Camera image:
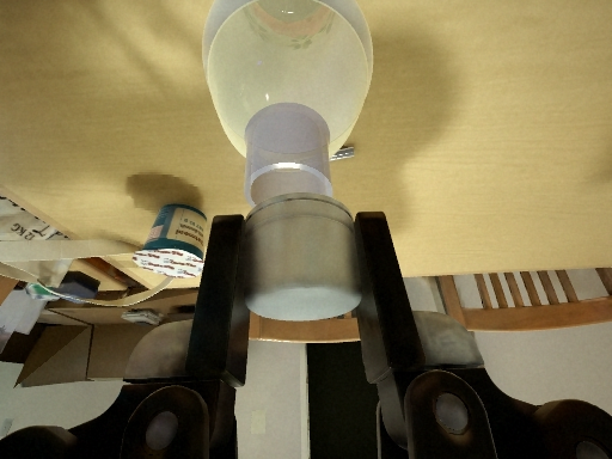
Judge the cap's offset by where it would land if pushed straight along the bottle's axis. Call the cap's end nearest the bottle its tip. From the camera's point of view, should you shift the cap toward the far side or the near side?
The near side

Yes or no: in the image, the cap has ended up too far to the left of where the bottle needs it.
No

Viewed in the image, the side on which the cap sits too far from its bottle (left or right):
Right
